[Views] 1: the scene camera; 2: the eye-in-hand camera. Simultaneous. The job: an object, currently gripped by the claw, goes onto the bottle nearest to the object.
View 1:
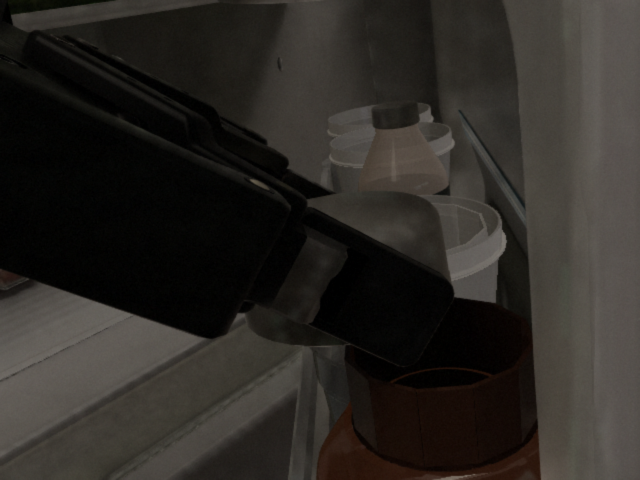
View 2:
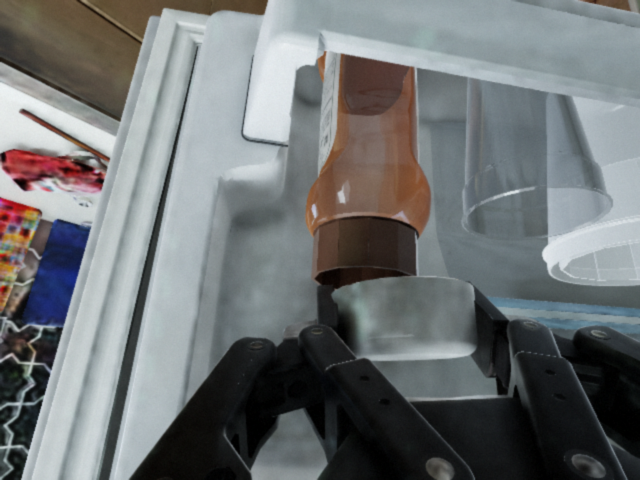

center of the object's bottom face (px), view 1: x=348, y=301
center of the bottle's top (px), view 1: x=436, y=338
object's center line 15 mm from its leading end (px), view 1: x=340, y=247
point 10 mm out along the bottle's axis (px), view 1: x=433, y=302
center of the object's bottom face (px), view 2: x=399, y=293
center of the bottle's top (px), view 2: x=364, y=281
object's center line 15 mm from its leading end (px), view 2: x=403, y=332
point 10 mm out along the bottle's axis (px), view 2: x=363, y=303
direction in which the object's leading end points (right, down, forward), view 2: [-0.01, -0.94, 0.34]
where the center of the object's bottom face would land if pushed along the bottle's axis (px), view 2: x=399, y=271
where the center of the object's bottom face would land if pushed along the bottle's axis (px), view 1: x=352, y=331

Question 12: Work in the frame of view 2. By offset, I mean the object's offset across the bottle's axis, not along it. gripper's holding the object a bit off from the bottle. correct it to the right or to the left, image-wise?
to the left

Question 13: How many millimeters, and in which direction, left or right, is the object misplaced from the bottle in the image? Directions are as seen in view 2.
15 mm, right

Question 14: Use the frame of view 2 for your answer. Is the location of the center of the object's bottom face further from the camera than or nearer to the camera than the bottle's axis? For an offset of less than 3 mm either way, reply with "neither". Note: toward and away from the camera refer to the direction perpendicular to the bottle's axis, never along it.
nearer

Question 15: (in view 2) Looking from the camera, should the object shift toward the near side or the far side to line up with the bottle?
Far side

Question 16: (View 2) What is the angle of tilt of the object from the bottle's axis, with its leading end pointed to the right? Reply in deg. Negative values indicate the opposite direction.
-4

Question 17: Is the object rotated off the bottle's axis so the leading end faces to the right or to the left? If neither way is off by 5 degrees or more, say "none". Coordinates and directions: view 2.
none

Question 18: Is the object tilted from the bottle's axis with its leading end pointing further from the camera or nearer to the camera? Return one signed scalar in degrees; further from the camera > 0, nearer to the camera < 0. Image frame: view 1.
-4

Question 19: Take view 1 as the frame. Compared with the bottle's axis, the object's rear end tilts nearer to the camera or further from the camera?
further

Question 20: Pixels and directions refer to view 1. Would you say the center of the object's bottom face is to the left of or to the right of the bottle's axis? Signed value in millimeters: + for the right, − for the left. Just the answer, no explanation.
-21
